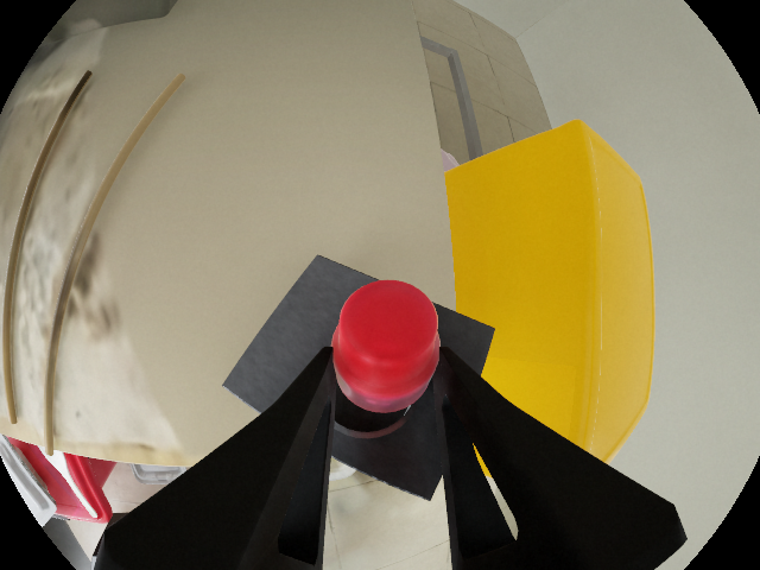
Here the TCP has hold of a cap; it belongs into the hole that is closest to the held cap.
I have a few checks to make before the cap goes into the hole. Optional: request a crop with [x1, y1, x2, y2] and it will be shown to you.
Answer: [280, 260, 490, 470]
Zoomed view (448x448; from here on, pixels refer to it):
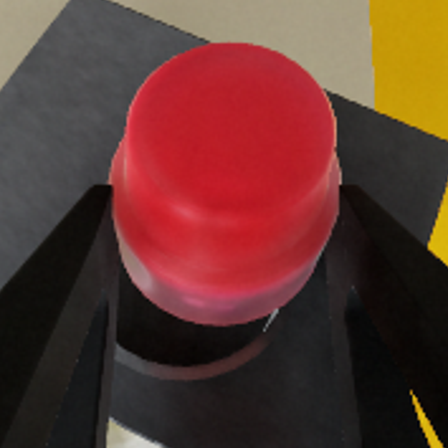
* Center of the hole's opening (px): [185, 260]
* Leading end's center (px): [220, 225]
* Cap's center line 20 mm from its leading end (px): [227, 160]
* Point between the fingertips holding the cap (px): [224, 216]
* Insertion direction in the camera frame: [-0.03, 0.57, 0.82]
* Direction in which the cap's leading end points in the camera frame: [-0.03, 0.68, 0.74]
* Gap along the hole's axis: 0.0038 m

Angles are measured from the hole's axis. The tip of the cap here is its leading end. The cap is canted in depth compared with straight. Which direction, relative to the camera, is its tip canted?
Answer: Toward the camera

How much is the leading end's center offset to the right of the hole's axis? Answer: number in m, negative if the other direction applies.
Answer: +0.0055

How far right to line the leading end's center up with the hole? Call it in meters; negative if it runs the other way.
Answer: -0.0055

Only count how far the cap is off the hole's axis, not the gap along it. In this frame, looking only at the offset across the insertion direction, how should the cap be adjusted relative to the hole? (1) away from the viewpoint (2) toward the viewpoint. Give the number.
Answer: 2
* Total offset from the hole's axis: 0.0077 m
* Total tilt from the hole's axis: 8°
